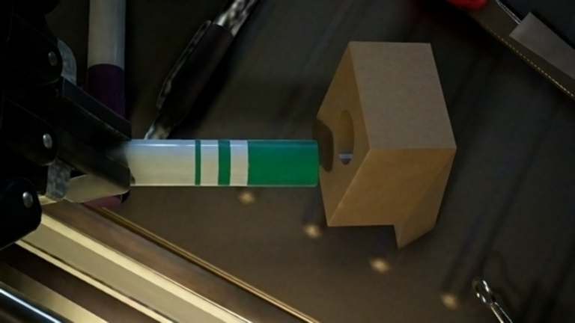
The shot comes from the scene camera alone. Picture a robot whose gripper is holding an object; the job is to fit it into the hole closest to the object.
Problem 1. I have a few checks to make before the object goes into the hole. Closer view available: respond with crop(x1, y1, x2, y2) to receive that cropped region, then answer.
crop(100, 50, 370, 320)
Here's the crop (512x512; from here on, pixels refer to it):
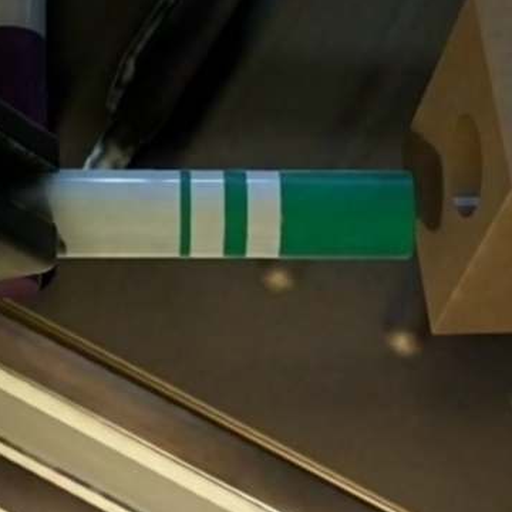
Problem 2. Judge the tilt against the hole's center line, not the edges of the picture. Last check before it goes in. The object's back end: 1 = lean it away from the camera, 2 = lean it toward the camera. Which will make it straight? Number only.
2
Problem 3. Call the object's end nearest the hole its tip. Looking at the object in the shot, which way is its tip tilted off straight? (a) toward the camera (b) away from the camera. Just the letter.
a
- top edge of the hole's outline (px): (465, 112)
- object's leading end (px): (409, 214)
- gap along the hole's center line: 7.8 mm
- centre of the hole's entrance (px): (465, 165)
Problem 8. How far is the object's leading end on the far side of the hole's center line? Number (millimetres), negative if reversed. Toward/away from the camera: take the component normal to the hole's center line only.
6.1
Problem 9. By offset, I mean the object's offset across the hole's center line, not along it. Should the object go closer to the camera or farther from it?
Closer
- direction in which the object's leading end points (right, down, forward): [0.99, 0.01, 0.11]
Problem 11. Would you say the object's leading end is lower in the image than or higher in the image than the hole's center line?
lower
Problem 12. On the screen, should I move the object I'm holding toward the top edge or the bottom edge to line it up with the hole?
top
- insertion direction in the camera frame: [0.97, -0.01, 0.25]
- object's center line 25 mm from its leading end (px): (258, 214)
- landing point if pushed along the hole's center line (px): (454, 214)
